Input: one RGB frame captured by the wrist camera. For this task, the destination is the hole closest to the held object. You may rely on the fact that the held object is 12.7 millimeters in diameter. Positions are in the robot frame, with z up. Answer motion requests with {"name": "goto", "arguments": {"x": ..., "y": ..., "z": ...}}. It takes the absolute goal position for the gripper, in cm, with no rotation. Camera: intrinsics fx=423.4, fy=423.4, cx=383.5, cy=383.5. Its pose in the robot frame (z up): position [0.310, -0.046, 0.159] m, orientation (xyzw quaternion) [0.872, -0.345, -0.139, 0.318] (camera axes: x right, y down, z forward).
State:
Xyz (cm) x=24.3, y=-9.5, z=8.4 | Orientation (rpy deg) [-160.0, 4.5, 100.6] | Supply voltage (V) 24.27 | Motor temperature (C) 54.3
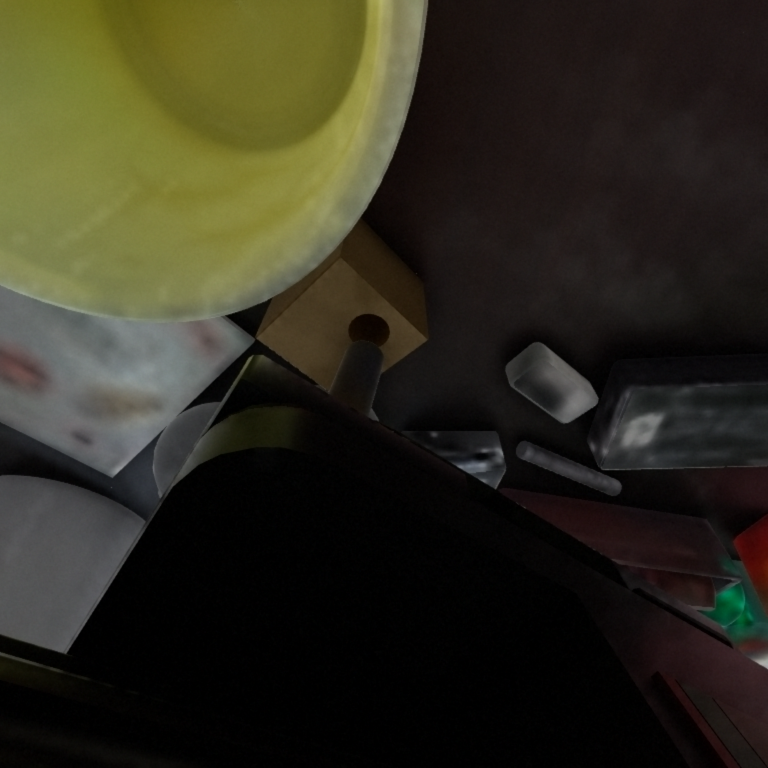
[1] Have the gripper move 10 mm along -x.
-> {"name": "goto", "arguments": {"x": 23.3, "y": -9.5, "z": 8.4}}
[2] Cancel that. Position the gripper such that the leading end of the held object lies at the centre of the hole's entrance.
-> {"name": "goto", "arguments": {"x": 24.7, "y": -9.2, "z": 7.6}}
